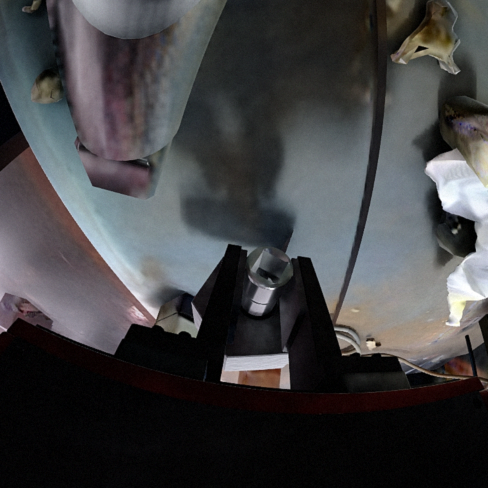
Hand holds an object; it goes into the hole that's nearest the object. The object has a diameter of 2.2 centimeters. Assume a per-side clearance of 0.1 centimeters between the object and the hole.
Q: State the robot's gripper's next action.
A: Swing the object's tail end 5 deg further from the camera, pivoting on its leading end. Then push it straight in.
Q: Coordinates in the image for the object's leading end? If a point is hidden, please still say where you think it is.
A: (257,300)
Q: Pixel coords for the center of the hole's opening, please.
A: (257,301)
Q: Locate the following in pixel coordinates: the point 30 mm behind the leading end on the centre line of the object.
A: (266,274)
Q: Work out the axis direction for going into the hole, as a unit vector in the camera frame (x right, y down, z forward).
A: [-0.11, 0.66, 0.75]
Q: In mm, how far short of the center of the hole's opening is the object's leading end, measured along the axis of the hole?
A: 0.9 mm
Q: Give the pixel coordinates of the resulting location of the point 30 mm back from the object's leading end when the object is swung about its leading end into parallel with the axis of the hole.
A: (267,269)
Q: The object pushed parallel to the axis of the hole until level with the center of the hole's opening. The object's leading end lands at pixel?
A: (257,300)
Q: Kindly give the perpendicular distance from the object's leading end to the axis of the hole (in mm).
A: 0.3 mm
